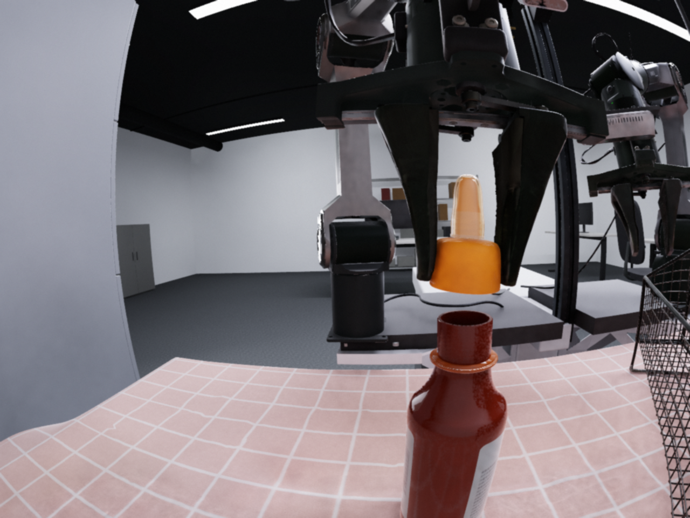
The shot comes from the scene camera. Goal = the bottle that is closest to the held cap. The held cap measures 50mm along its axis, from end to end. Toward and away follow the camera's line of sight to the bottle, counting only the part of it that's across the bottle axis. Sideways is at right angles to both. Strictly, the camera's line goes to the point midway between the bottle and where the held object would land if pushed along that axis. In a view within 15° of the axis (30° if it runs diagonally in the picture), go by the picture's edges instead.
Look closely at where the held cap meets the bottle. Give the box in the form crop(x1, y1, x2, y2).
crop(300, 170, 570, 440)
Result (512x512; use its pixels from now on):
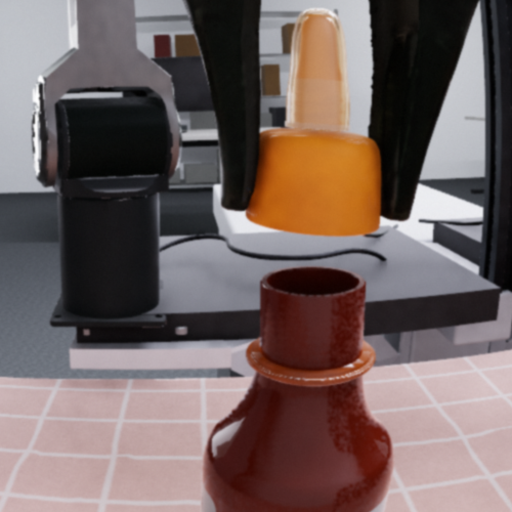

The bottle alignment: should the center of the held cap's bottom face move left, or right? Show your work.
Bottom at (312, 222), bottle at (313, 280)
Gap along the axis ≈ 12.6 mm
Pushed straight on, it lands at (310, 273)
Its miss has a component of 2.5 px left
Scale that way ≈ 4.18 px/mm
Offset = 2.5 / 4.18 = 0.6 mm
So: right

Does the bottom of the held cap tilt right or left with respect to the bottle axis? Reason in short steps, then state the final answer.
Bottom at (312, 222)
30 mm back along its center line: (321, 93)
If it were straight, that would be at (310, 93)
The difference has a component of 10.1 px right
At about 4.26 px/mm, that's 10.1 / 4.26 = 2.4 mm
Its tail end leans asin(2.4 / 30) = 5° that way, so its bottom points left
So: left

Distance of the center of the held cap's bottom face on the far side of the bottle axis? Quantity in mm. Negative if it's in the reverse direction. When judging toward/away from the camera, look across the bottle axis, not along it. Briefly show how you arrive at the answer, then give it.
Bottom at (312, 222), bottle at (313, 280)
Gap along the axis ≈ 12.6 mm
Pushed straight on, it lands at (310, 273)
Its miss has a component of 6.4 px away from the camera
Scale that way ≈ 1.22 px/mm
Offset = 6.4 / 1.22 = 5.2 mm
So: 5.2

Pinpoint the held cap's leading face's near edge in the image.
(312, 235)

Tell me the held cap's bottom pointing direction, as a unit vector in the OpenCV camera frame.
[-0.03, 0.99, 0.11]

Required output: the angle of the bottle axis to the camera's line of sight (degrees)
73 degrees

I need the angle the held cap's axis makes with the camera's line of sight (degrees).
80 degrees
